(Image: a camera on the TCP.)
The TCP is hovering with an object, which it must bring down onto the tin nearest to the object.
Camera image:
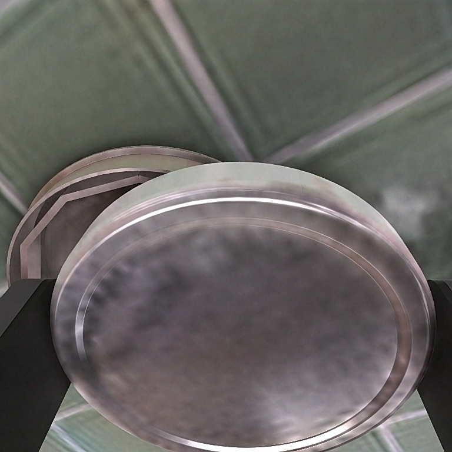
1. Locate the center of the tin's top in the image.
[156, 305]
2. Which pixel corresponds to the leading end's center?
[239, 323]
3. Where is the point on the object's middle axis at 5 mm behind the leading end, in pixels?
[238, 342]
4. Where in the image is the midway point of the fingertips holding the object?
[239, 317]
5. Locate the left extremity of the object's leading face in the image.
[67, 298]
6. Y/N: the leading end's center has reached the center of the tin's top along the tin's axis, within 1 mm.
No
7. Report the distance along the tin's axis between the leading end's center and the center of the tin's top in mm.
7.8 mm
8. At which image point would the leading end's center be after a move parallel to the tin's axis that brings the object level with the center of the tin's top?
[239, 296]
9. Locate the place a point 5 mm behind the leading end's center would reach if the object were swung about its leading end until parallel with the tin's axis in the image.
[238, 342]
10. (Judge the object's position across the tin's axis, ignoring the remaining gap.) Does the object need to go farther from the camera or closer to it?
Farther from the camera, by 5.6 mm.
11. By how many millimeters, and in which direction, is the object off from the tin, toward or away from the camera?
5.6 mm toward the camera
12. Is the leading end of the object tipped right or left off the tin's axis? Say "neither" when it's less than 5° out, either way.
neither
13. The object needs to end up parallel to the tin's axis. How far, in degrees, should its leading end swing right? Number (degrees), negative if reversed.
-1
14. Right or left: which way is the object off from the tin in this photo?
It's off to the right.
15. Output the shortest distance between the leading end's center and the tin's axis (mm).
18.2 mm
